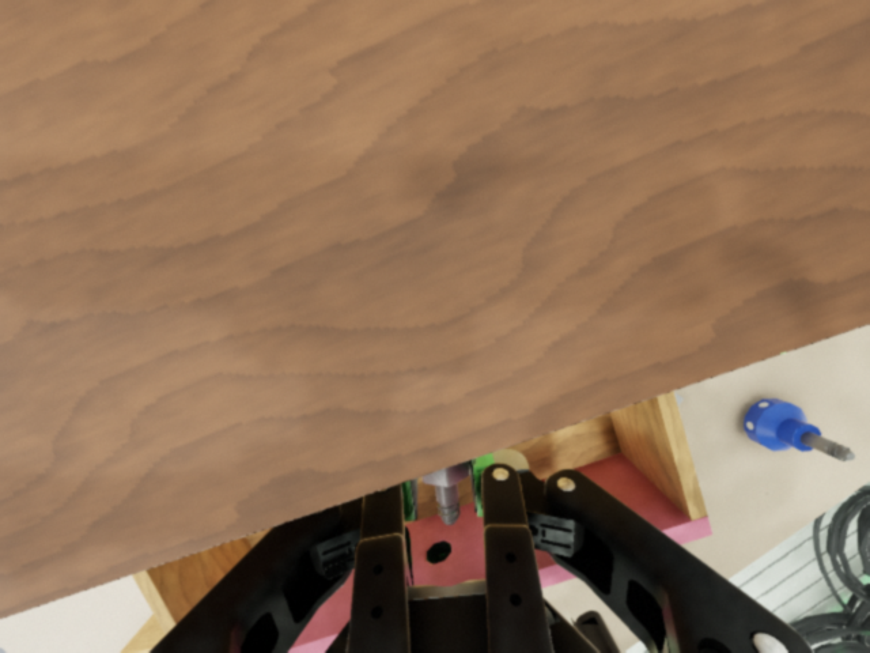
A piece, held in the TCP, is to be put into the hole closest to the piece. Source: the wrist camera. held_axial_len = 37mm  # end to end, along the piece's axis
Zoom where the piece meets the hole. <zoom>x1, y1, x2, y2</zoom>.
<zoom>380, 440, 530, 590</zoom>
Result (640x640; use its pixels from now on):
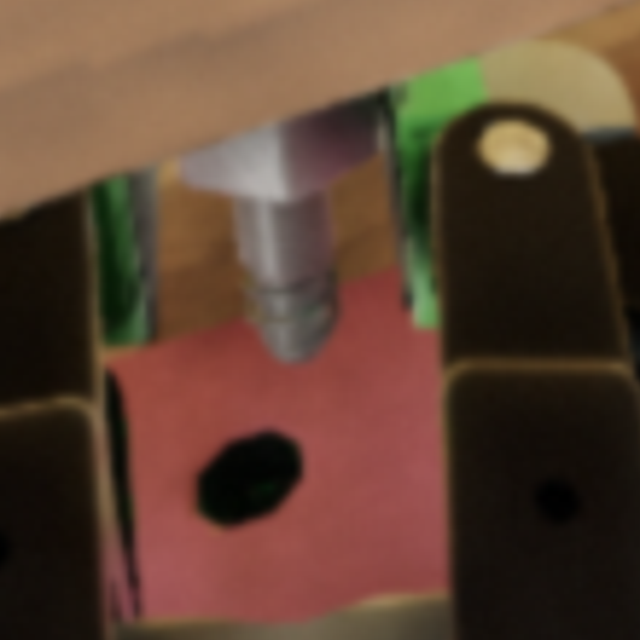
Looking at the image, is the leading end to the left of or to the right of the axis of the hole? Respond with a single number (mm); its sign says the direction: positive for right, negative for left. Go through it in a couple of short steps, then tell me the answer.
Leading end at [298, 347], hole at [246, 471]
Gap along the axis ≈ 9.0 mm
Pushed straight in, it lands at [327, 420]
Its miss has a component of 94.9 px right
Scale that way ≈ 10.02 px/mm
Offset = 94.9 / 10.02 = 9.5 mm
Answer: 9.5
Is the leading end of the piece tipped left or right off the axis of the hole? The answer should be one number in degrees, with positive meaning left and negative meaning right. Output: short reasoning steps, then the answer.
Leading end at [298, 347]
20 mm back along its center line: [278, 170]
If it were straight, that would be at [230, 180]
The difference has a component of 47.4 px right
At about 10.09 px/mm, that's 47.4 / 10.09 = 4.7 mm
Its rear end leans asin(4.7 / 20) = 14° that way, so its leading end points left
Answer: 14
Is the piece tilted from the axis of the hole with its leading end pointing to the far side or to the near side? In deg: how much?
4° to the far side
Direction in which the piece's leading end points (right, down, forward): [0.11, 0.98, 0.16]
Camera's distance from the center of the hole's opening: 18.1 cm
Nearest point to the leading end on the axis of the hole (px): [215, 397]
